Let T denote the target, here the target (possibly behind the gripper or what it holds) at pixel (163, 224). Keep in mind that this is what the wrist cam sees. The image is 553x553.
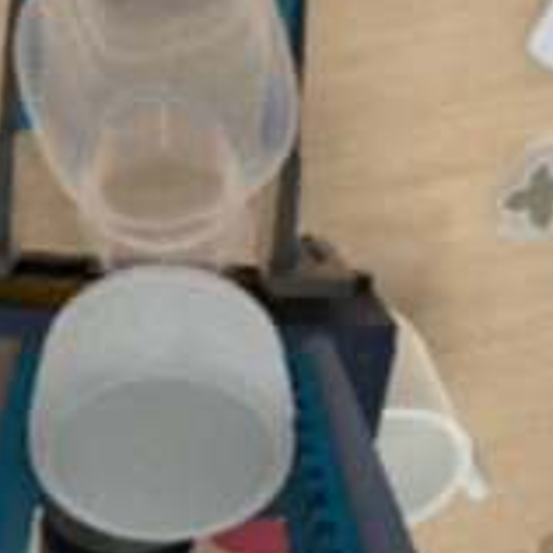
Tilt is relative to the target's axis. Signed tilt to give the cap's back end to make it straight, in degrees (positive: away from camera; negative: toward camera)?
+5°
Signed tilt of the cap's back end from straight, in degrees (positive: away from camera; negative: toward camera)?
-5°
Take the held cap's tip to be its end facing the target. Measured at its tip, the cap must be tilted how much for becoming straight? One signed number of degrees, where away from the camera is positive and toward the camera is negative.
-5°
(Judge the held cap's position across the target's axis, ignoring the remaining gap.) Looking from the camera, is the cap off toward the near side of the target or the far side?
Far side
